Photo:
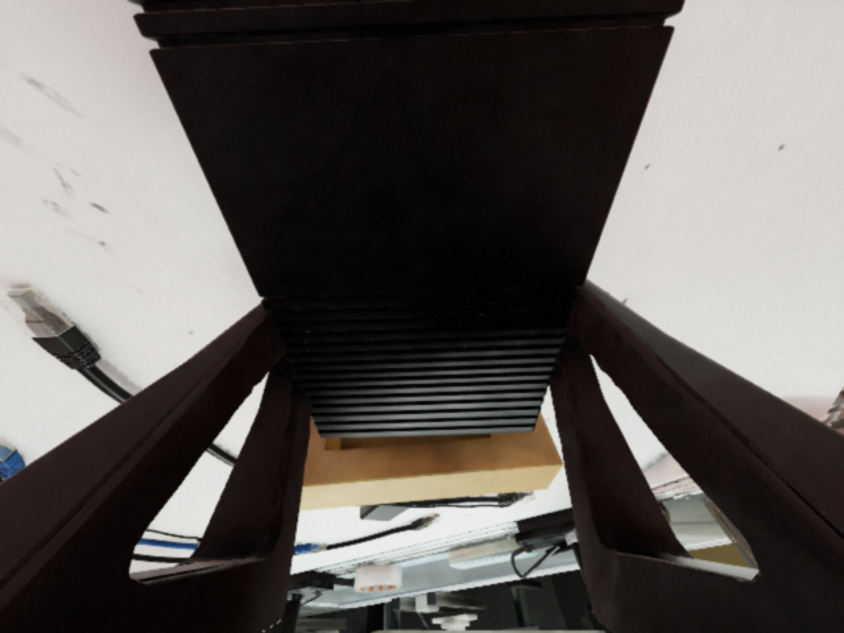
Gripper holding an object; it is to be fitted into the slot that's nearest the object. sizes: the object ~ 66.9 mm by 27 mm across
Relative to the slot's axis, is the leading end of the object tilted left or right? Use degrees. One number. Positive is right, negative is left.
-0.6

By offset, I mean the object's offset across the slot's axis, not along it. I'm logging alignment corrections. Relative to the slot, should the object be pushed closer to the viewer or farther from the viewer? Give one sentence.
It should be pushed farther from the viewer.

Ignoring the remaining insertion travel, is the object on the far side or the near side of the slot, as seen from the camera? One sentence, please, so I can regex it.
It is on the near side.

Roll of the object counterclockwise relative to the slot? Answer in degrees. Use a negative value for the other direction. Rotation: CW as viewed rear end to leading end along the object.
-2.9

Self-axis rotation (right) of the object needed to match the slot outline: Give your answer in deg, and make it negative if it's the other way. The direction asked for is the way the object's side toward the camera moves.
2.9

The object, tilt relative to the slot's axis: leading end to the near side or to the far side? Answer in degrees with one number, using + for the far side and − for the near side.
-3.3

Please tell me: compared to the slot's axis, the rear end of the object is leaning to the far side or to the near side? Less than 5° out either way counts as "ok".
ok

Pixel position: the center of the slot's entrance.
(412,410)

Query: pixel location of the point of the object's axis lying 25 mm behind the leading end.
(423,348)

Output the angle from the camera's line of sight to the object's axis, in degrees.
36.5°

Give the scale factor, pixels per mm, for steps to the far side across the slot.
2.2

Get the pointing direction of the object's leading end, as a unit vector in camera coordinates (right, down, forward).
[0.03, 0.80, 0.60]

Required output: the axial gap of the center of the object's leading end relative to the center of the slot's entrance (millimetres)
18.8 mm

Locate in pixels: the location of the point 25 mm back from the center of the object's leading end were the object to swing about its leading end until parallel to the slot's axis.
(422,352)

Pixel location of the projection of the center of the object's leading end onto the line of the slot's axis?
(409,382)

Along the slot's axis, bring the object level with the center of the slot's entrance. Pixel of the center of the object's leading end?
(427,428)

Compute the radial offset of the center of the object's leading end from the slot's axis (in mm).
10.1 mm
